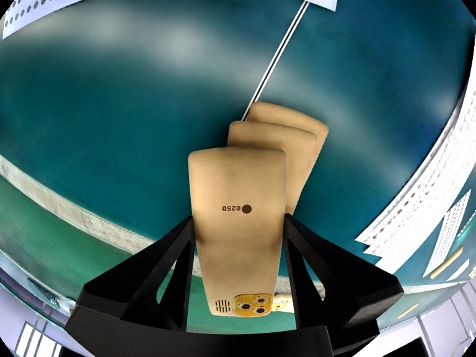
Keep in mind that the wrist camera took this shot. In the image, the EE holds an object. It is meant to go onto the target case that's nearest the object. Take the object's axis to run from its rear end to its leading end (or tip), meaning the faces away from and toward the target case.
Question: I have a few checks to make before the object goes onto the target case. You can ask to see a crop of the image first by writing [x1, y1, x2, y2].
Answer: [170, 70, 440, 340]
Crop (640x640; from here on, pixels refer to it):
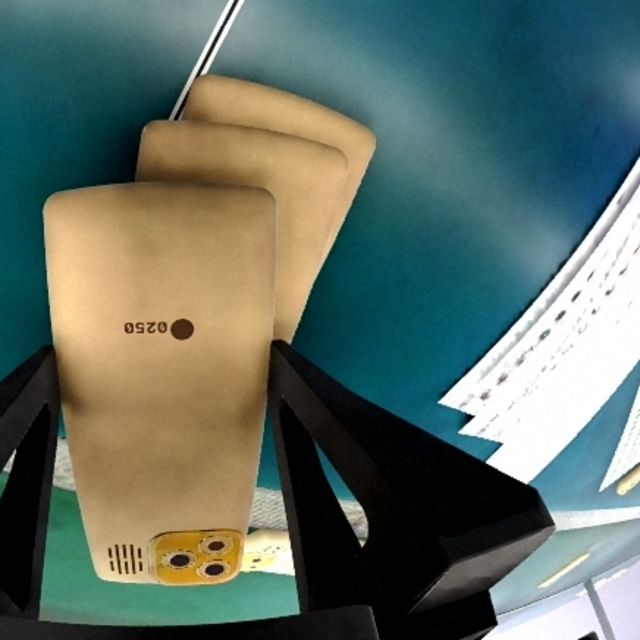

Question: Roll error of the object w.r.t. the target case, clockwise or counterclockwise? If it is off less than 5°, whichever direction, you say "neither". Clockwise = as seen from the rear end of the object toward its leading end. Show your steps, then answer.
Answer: Across its leading end, its midline runs from (66, 430) to (262, 424)
Matched to the target case, that would run from (66, 420) to (260, 434)
So it's rolled about 8° counterclockwise
Final answer: Counterclockwise

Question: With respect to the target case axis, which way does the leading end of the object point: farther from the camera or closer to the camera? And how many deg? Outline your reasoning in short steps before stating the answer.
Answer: If it were straight, the object would be seen about 53° from end-on
It's seen about 37° from end-on
Its rear end leans 53 - 37 = 16° closer to the camera, so its leading end points farther from the camera
Final answer: 16° farther

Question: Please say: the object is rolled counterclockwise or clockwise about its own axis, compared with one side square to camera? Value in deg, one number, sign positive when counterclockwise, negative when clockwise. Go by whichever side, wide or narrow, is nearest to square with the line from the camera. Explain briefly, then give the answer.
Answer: Across its leading end, its midline runs from (66, 430) to (262, 424)
Square to the camera, that would run from (67, 431) to (262, 423)
So it's rolled about 1° clockwise
Final answer: -1

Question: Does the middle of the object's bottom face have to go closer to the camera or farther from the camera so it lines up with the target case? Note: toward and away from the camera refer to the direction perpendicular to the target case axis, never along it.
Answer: Closer

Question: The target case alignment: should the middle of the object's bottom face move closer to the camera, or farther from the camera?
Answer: Closer
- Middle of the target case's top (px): (208, 357)
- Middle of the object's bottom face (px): (165, 430)
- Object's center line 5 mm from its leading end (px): (165, 440)
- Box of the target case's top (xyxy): [119, 141, 345, 472]
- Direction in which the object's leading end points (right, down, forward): [-0.02, -0.27, 0.96]
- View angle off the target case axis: 44°
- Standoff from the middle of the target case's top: 21.2 mm
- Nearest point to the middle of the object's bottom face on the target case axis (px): (216, 411)
